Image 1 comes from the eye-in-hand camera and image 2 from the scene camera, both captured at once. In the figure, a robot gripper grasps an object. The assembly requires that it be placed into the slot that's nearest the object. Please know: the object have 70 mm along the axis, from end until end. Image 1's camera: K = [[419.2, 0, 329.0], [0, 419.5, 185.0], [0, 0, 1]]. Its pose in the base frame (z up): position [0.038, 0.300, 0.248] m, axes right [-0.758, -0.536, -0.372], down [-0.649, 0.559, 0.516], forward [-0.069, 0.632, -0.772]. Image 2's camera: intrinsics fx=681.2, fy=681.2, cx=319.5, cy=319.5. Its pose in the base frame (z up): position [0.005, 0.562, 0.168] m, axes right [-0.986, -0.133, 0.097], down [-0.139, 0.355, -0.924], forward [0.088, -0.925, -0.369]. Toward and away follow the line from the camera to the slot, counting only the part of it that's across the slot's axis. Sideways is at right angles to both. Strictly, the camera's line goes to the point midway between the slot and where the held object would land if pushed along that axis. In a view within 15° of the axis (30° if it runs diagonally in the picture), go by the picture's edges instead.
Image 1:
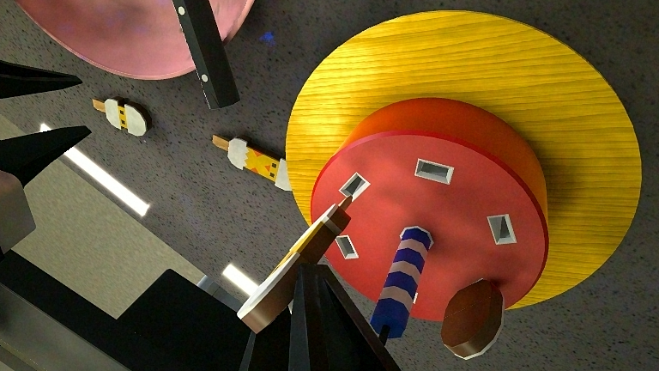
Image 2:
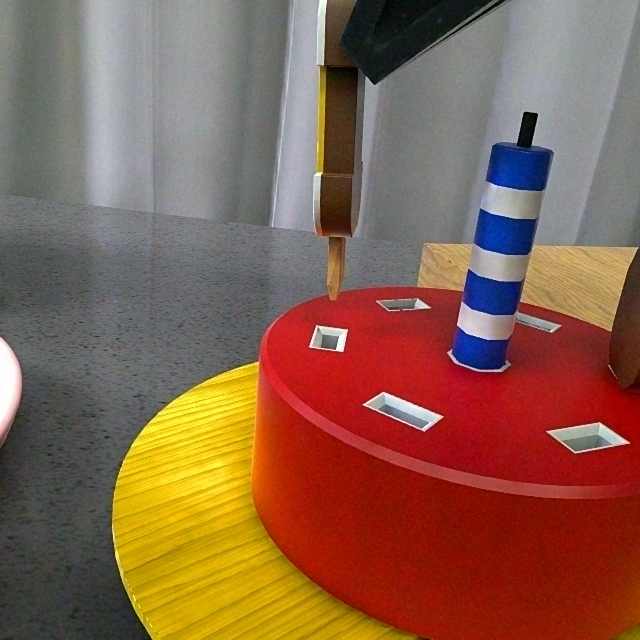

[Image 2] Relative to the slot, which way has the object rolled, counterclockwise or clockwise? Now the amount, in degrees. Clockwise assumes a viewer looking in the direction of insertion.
Clockwise, 2°
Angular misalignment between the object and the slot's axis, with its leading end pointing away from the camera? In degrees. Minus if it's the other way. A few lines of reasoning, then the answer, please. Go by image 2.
If it were straight, the object would be seen about 70° from end-on
It's seen about 72° from end-on
Its back end leans 72 - 70 = 2° away from the camera, so its leading end points towards the camera
Answer: -2
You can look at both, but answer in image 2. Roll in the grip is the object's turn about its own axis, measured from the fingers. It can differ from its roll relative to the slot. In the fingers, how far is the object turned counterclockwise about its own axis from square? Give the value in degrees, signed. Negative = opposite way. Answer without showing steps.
+1
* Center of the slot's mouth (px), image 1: (354, 187)
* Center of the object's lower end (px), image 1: (346, 200)
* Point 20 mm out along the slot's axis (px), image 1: (337, 213)
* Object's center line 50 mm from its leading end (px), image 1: (287, 276)
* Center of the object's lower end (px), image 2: (335, 296)
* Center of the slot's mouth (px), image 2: (329, 338)
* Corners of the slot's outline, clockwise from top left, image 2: (320, 327), (343, 330), (339, 349), (314, 346)
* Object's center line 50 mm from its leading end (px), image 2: (343, 71)
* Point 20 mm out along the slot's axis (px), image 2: (338, 259)
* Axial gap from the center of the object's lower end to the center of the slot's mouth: 10.8 mm
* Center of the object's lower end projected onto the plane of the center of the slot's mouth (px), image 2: (330, 337)
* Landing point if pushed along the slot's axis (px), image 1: (355, 187)
